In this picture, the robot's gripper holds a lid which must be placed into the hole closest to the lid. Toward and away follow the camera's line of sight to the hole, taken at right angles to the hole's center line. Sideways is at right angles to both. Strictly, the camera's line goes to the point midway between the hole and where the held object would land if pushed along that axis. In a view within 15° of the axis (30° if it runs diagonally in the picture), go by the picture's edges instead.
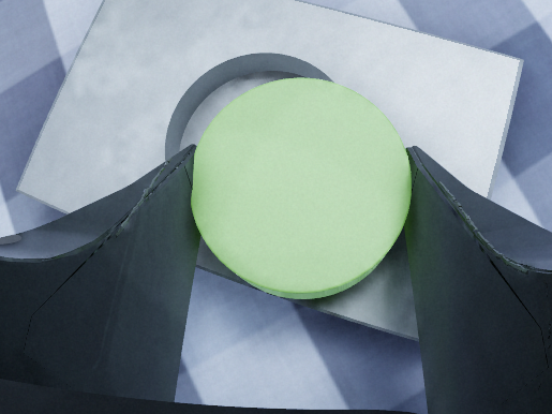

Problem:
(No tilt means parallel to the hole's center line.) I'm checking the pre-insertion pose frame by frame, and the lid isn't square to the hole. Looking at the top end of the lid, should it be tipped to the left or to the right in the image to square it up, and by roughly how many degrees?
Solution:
To the left, about 5°

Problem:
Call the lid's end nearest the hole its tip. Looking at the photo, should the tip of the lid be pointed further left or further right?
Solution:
It should be pointed further right.

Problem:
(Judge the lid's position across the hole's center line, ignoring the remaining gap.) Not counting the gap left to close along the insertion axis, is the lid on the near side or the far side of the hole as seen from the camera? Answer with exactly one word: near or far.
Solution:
near

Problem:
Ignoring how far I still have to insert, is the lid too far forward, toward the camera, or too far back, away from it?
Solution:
It's too far forward.

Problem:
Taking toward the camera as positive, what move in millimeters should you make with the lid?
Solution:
-22 mm

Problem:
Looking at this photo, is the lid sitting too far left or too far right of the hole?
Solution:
It's sitting too far right.

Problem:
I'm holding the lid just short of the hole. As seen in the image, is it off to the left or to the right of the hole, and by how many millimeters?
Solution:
To the right, 2 mm

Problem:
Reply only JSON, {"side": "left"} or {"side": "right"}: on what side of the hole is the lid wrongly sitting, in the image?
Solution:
{"side": "right"}
